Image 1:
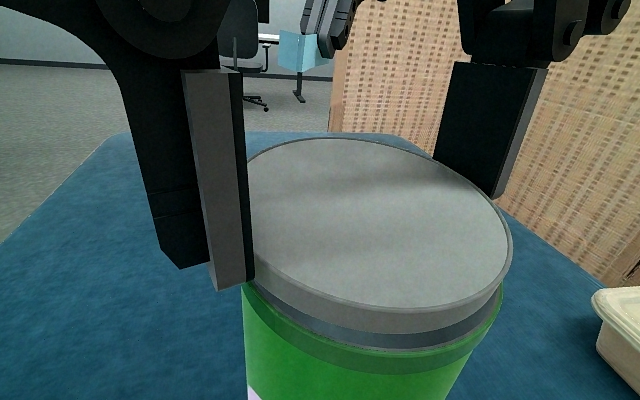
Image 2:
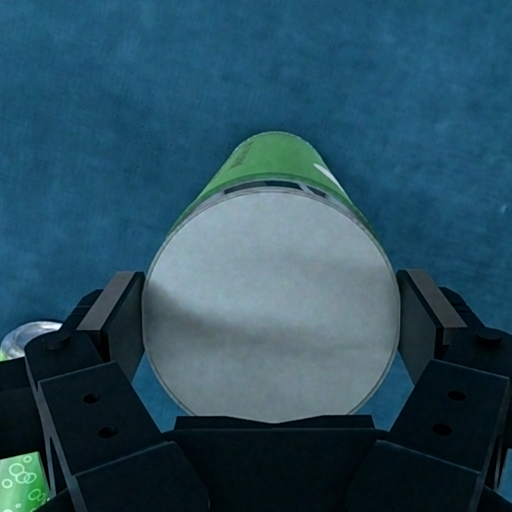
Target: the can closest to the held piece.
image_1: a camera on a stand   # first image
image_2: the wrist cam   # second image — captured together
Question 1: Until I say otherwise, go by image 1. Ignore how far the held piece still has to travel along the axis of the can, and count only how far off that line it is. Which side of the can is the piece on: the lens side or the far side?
the far side

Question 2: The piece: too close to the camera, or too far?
Too far

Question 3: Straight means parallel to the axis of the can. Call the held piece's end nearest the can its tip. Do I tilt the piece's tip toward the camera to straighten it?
Yes.

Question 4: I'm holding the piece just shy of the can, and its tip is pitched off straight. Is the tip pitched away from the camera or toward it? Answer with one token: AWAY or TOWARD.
AWAY

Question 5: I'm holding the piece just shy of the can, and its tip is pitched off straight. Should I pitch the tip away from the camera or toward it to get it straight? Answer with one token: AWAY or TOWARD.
TOWARD

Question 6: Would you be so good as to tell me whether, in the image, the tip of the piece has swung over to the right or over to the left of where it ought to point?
It has swung 2.3° over to the left.

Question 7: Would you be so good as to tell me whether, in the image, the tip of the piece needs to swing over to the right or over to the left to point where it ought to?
It needs to swing 2.3° over to the right.

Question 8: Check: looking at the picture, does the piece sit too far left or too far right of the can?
Too far left

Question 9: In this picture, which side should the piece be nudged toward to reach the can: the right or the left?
It should be nudged toward the right.

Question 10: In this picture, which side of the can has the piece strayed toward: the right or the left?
It has strayed toward the left.
